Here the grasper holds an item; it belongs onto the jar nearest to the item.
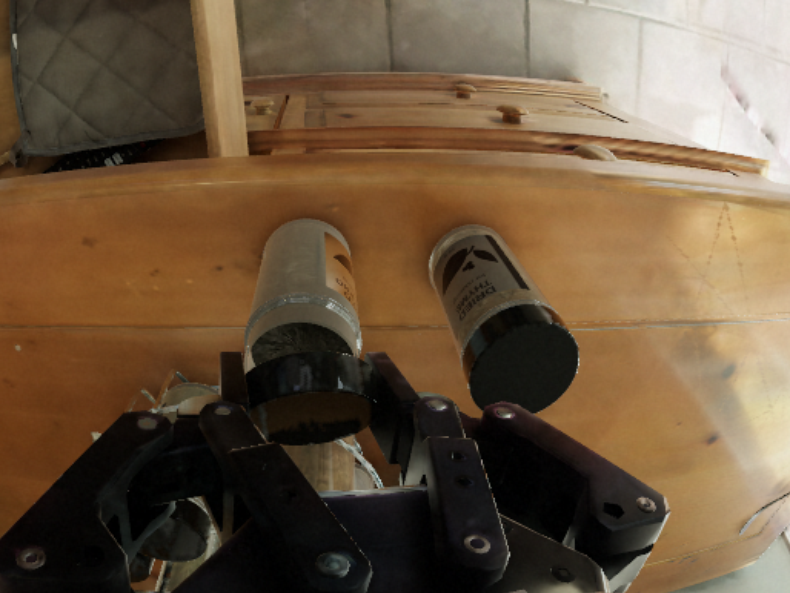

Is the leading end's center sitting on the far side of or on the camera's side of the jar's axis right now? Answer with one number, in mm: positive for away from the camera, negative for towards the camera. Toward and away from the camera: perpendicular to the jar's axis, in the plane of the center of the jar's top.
-3

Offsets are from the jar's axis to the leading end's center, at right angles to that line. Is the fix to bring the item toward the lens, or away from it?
Away from the lens, 3 mm.

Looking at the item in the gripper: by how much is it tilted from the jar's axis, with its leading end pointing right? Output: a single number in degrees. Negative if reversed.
-8

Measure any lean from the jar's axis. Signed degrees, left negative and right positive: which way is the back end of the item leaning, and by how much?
+8°

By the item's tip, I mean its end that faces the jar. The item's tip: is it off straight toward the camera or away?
Toward, by 23°.

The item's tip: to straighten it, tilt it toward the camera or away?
Away, by 23°.

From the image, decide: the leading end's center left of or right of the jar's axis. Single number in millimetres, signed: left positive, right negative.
-2

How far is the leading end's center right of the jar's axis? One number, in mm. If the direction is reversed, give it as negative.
2
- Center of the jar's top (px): (301, 368)
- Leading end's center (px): (306, 385)
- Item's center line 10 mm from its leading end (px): (309, 414)
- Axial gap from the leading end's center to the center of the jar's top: 12 mm
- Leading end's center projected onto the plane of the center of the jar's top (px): (307, 362)
